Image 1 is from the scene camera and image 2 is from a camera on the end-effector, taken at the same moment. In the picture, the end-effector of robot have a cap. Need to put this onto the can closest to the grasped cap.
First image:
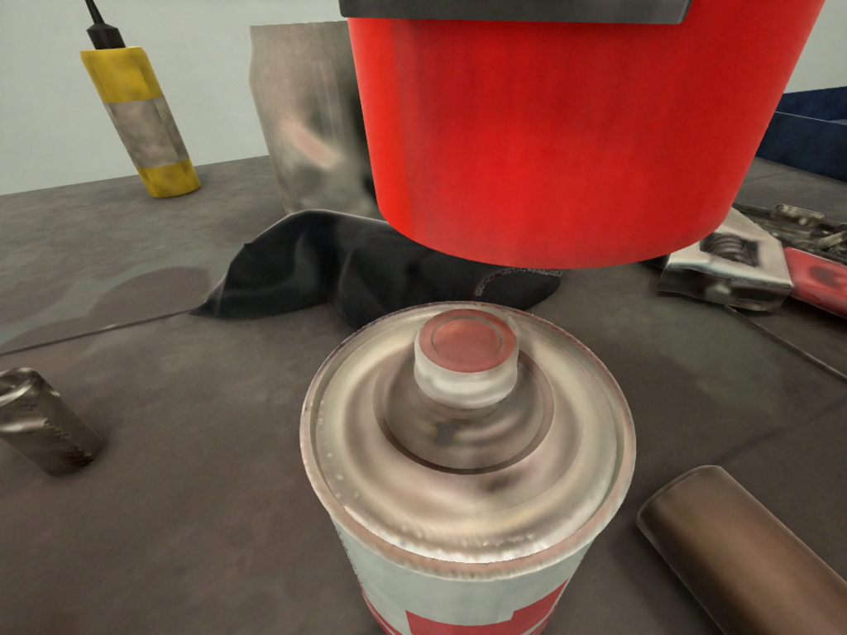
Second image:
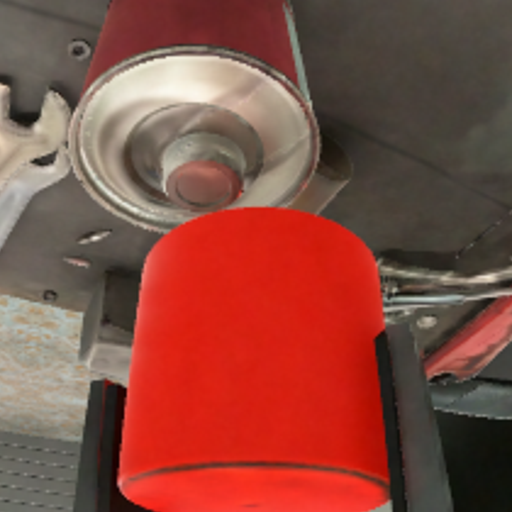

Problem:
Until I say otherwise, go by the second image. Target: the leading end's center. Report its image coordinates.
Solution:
(260, 287)
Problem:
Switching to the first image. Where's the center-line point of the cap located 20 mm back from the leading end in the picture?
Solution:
(552, 37)
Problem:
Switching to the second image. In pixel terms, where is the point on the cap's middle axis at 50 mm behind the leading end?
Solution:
(258, 496)
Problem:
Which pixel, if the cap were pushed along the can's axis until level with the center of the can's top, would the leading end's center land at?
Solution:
(254, 196)
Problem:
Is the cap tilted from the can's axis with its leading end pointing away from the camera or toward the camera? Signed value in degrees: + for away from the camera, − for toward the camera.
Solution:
0
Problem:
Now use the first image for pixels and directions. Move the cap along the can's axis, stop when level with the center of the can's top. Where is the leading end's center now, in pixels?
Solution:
(517, 312)
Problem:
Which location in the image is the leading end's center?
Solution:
(536, 179)
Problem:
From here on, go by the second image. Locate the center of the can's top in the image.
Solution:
(203, 187)
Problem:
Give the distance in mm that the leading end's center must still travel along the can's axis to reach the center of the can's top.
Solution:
29.9 mm
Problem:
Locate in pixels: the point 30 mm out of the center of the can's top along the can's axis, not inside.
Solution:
(201, 279)
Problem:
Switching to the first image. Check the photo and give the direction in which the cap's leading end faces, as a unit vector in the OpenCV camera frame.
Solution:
[0.09, 0.75, 0.65]
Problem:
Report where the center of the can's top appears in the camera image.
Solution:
(465, 337)
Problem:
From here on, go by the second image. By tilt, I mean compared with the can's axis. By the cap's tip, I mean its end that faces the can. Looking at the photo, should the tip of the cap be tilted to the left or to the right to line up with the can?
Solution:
To the left.
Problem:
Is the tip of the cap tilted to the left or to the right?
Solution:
The tip is tilted to the right.
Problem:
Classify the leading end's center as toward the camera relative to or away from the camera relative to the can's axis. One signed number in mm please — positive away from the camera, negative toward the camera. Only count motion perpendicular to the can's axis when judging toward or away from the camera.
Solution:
4.2
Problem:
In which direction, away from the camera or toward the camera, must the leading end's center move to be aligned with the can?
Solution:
Toward
